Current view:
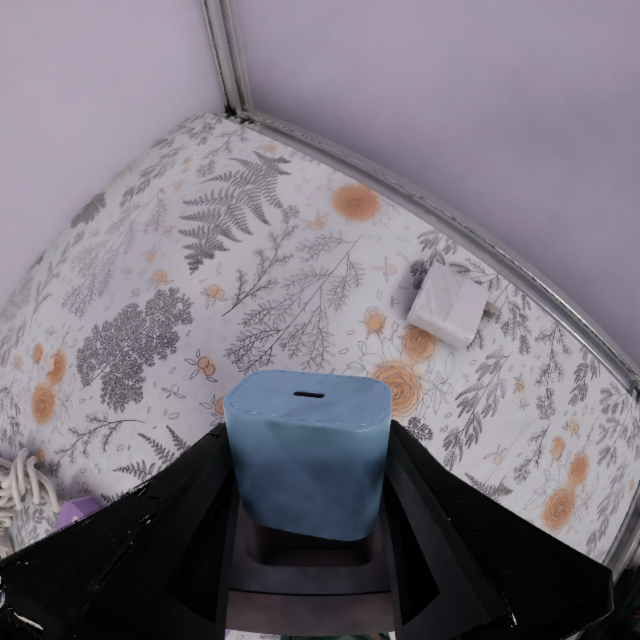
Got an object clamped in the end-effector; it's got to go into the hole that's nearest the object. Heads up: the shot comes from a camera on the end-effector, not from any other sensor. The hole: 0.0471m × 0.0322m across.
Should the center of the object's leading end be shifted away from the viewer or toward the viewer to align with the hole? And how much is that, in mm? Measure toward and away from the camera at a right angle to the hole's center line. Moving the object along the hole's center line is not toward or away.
0 mm

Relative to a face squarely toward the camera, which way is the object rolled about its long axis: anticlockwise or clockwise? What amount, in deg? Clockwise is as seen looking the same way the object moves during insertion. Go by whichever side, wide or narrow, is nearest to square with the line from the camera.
15° clockwise

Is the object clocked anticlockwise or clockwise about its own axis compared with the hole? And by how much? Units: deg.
13° clockwise

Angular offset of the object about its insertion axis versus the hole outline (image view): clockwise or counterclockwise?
clockwise

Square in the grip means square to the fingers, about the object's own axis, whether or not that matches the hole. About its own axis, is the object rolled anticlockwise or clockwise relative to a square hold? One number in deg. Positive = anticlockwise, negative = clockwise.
-13

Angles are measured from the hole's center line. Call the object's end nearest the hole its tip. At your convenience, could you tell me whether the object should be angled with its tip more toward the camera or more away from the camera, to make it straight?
Toward

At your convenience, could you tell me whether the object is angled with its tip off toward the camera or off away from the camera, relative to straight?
Away

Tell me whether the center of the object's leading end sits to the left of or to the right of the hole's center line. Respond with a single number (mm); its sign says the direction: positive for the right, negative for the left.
0

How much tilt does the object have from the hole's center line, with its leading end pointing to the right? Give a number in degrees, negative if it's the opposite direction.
0

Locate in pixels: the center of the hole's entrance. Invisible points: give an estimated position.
(312, 532)

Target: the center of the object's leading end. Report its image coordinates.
(313, 531)

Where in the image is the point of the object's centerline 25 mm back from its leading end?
(311, 484)

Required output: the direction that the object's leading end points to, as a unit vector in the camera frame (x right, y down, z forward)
[0.01, 0.97, 0.26]

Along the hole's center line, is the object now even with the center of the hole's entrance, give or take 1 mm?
yes

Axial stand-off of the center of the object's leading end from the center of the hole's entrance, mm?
1 mm

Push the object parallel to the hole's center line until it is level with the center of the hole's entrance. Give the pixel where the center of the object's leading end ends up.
(313, 532)

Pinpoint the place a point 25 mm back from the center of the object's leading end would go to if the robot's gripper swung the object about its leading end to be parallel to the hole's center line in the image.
(311, 479)
